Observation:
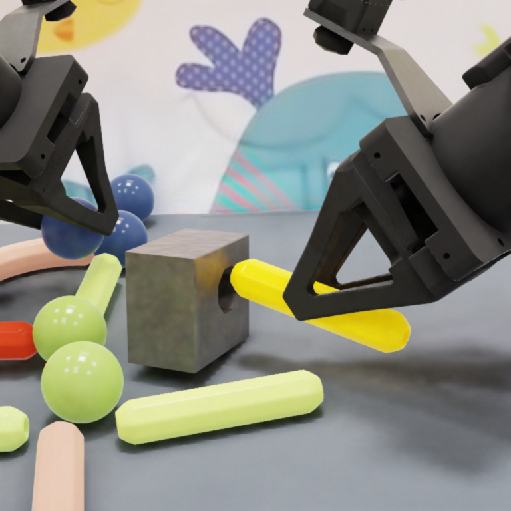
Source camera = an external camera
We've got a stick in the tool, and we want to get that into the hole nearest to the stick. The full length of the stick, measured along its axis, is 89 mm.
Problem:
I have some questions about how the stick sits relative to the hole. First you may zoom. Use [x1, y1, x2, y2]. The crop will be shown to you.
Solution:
[180, 210, 340, 370]
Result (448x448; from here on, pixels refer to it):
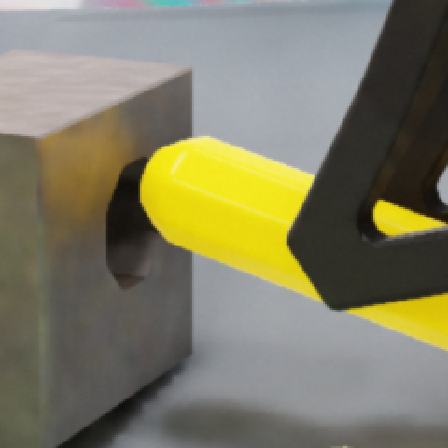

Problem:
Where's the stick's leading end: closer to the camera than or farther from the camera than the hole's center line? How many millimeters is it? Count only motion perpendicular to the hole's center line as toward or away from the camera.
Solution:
2 mm closer

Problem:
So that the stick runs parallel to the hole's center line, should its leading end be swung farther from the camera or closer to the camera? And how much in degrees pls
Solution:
3° closer

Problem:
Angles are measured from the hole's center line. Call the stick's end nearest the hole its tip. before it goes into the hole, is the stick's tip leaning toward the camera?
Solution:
no

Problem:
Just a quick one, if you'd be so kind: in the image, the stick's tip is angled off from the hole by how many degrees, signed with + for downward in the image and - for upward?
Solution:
-13°
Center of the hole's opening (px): (134, 223)
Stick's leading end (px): (156, 177)
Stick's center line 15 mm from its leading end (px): (231, 205)
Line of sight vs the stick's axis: 63°
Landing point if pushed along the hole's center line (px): (134, 174)
